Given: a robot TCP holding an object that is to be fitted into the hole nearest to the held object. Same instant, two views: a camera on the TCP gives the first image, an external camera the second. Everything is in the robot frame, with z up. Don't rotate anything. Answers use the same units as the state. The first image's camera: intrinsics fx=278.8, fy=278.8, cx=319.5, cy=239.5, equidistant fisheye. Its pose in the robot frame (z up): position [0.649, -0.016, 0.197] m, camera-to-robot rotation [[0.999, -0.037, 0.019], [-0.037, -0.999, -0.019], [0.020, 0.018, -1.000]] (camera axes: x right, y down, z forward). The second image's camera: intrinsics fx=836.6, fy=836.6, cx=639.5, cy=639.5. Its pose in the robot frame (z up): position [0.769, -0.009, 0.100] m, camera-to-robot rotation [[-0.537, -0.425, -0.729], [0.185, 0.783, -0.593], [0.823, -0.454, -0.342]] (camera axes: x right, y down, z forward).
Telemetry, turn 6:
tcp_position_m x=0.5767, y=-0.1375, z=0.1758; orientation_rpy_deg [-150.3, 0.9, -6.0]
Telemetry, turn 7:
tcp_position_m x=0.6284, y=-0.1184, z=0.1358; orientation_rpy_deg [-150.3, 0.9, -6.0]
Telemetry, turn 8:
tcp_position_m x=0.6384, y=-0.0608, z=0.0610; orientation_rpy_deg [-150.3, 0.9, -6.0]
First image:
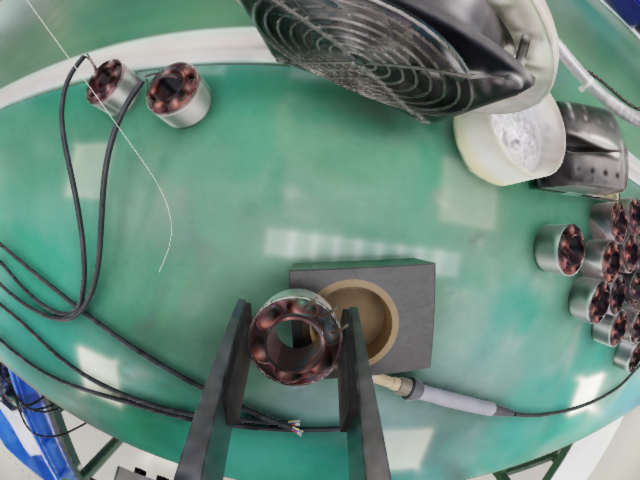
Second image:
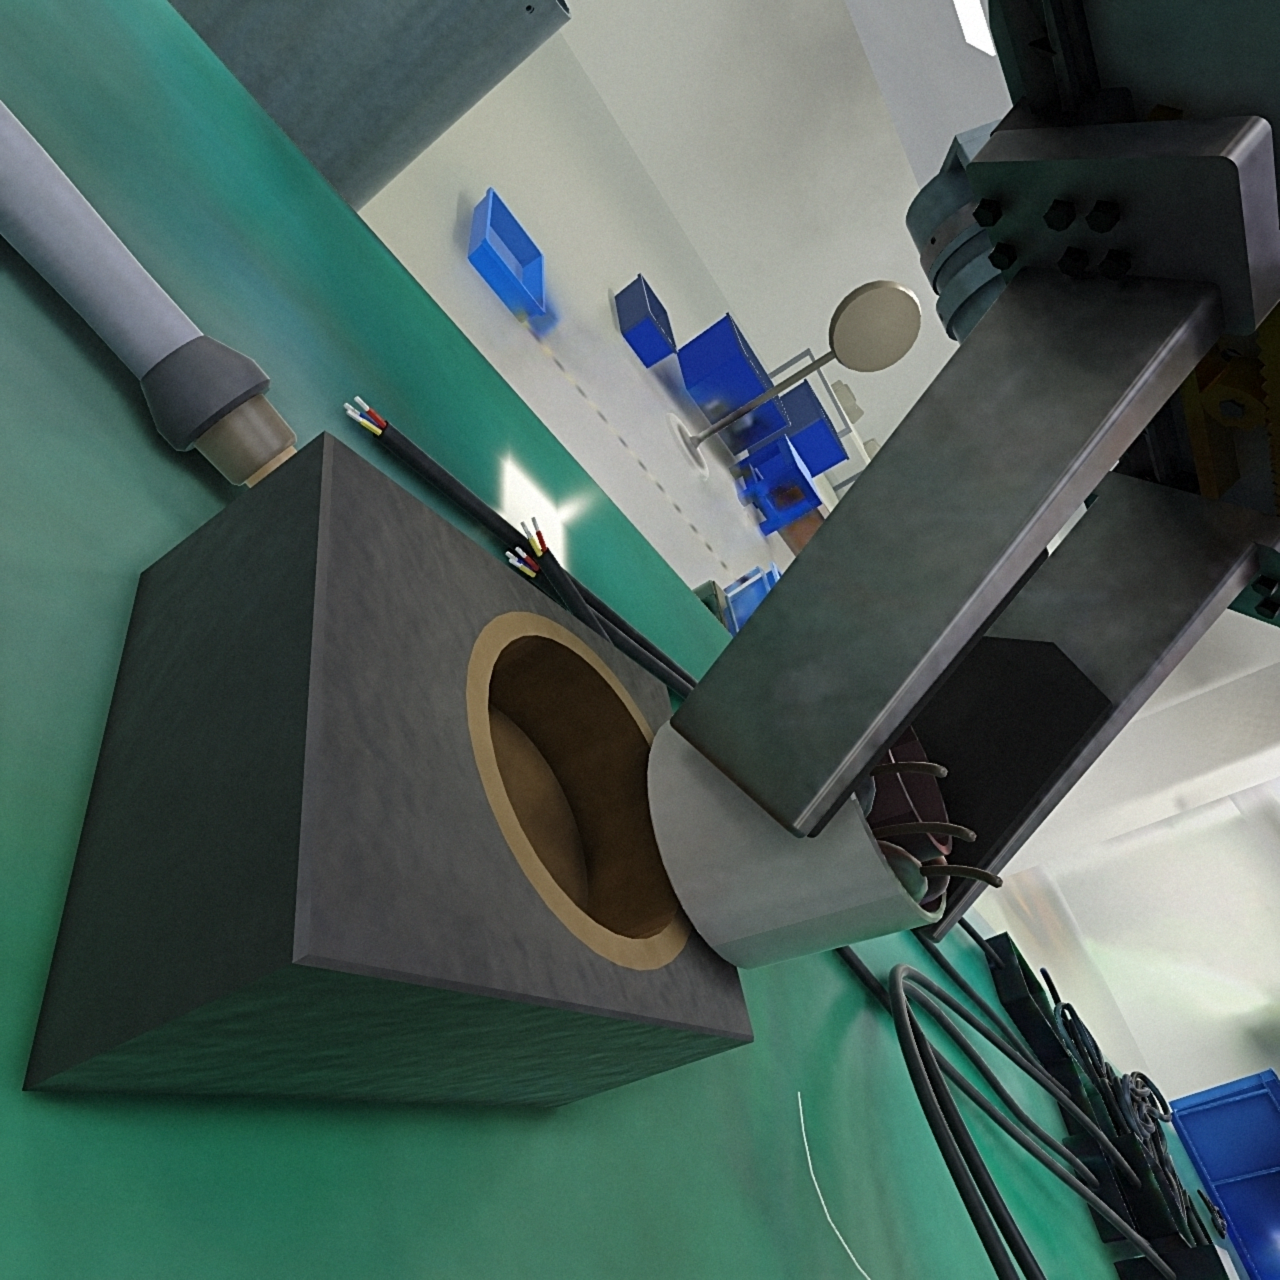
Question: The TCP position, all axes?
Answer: x=0.6384, y=-0.0608, z=0.0610
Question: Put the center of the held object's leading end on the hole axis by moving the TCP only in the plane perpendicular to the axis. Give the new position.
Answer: x=0.6700, y=-0.0637, z=0.0610
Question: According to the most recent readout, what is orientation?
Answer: [-150.3, 0.9, -6.0]
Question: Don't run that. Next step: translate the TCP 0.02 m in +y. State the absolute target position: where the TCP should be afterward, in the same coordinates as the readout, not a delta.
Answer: x=0.6384, y=-0.0408, z=0.0610
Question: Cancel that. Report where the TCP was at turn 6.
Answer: x=0.5767, y=-0.1375, z=0.1758
